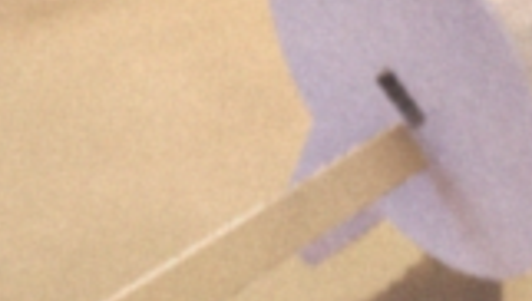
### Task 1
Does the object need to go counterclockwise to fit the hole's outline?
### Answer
Yes
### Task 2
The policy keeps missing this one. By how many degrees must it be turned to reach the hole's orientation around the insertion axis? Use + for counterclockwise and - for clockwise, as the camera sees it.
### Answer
9.9°
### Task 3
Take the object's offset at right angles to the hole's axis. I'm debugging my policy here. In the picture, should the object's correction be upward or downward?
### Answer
Upward
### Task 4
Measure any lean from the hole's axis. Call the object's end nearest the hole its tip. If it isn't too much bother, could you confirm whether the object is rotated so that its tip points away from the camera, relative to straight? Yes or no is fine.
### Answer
No
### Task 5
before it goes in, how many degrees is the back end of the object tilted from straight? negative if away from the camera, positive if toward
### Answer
-5.8°
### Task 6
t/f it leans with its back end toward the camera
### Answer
false
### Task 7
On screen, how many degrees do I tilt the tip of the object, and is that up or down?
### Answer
2.6°, down
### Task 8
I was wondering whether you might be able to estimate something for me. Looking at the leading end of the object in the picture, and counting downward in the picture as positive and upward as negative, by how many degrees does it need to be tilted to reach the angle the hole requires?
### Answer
+2.6°
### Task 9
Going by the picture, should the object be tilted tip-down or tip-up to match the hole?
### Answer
tip-down
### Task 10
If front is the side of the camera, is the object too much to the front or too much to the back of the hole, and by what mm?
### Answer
Too much to the back, 3 mm.
